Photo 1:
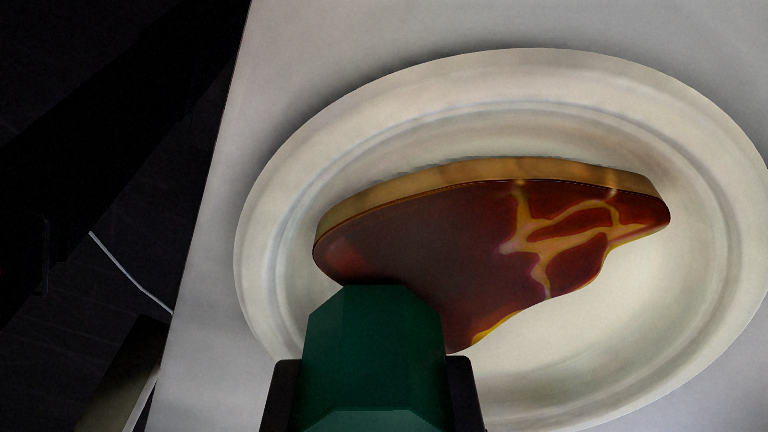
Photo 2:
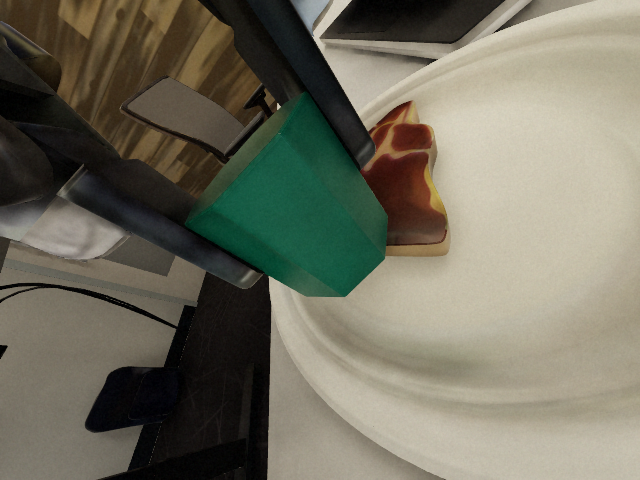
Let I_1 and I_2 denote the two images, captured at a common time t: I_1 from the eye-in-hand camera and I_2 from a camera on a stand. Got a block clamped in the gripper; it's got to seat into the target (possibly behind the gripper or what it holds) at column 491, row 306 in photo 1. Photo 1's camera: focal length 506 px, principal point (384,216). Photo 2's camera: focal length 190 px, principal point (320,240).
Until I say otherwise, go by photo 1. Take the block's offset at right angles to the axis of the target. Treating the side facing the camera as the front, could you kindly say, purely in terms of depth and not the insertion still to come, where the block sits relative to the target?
Behind it

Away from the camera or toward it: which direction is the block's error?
Away from the camera.

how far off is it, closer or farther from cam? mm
farther, 2.8 mm

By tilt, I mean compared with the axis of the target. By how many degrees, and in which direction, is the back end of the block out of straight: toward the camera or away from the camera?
6°, toward the camera

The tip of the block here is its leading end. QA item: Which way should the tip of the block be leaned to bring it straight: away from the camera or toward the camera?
The tip should be leaned 6° toward the camera.

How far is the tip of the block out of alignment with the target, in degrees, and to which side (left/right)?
4 degrees, left

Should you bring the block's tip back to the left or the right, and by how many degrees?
The right, 4°

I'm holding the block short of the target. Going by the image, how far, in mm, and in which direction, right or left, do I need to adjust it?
34.4 mm, right

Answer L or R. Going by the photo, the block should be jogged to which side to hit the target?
R

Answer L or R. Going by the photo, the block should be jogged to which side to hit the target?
R
